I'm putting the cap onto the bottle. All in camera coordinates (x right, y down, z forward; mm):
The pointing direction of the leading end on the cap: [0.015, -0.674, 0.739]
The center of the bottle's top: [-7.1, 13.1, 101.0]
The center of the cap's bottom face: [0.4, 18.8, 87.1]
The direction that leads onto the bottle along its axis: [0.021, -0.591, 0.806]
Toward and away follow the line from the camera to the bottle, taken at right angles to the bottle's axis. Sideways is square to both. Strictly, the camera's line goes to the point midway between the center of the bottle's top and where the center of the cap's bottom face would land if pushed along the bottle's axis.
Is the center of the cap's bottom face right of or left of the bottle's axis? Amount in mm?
Right, 8 mm
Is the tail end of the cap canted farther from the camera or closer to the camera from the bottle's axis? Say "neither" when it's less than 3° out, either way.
Farther
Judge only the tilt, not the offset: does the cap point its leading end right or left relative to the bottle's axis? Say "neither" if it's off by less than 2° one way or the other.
neither
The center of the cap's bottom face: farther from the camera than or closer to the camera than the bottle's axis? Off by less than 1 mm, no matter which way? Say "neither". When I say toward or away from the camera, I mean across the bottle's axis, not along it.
Closer
